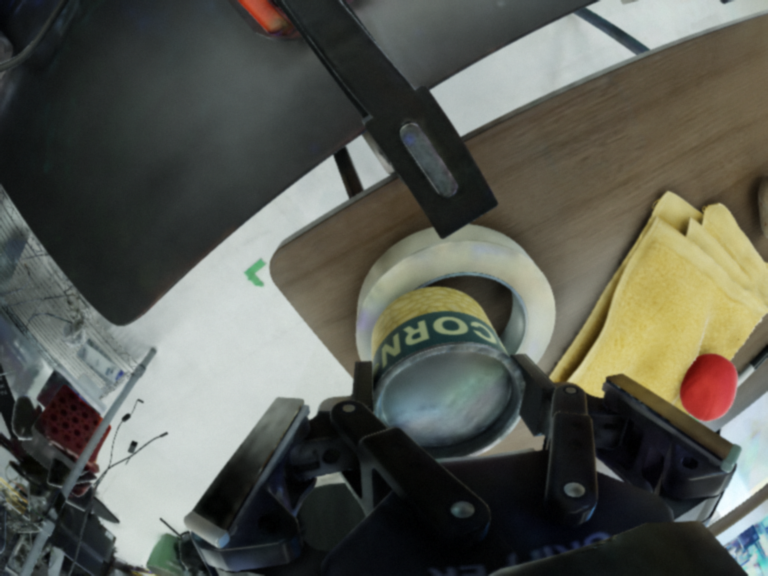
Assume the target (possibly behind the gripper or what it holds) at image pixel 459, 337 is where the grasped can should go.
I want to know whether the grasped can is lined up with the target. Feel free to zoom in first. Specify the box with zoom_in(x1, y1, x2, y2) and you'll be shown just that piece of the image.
zoom_in(260, 180, 640, 560)
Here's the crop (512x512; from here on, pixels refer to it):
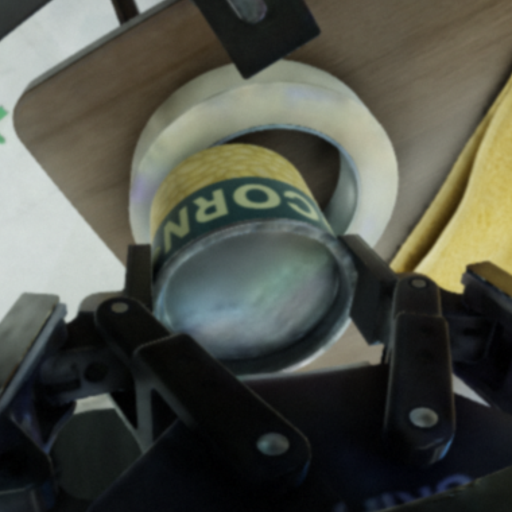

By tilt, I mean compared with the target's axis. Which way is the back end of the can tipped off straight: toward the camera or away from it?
The back end is tipped toward the camera.

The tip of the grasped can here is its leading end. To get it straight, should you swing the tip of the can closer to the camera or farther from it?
closer

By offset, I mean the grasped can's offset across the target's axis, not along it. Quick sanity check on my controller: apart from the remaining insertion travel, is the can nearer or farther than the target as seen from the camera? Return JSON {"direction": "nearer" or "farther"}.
{"direction": "nearer"}

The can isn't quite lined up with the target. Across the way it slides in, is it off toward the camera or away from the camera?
toward

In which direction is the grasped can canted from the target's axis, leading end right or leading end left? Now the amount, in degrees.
left, 2 degrees

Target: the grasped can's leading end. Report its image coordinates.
[231, 217]

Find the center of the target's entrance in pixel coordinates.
[269, 212]

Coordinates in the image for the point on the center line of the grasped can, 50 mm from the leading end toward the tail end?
[252, 300]

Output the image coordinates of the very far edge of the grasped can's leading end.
[248, 276]

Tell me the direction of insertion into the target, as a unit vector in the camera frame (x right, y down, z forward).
[-0.02, -0.48, 0.88]

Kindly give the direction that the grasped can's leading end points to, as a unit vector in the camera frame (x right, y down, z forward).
[-0.03, -0.40, 0.92]

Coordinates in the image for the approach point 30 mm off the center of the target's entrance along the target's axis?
[284, 260]

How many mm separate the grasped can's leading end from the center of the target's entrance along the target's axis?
4.8 mm

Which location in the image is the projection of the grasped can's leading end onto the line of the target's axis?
[271, 219]

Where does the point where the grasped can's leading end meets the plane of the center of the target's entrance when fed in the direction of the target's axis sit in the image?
[229, 210]

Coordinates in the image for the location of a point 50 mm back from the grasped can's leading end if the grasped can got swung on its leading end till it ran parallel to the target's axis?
[250, 310]
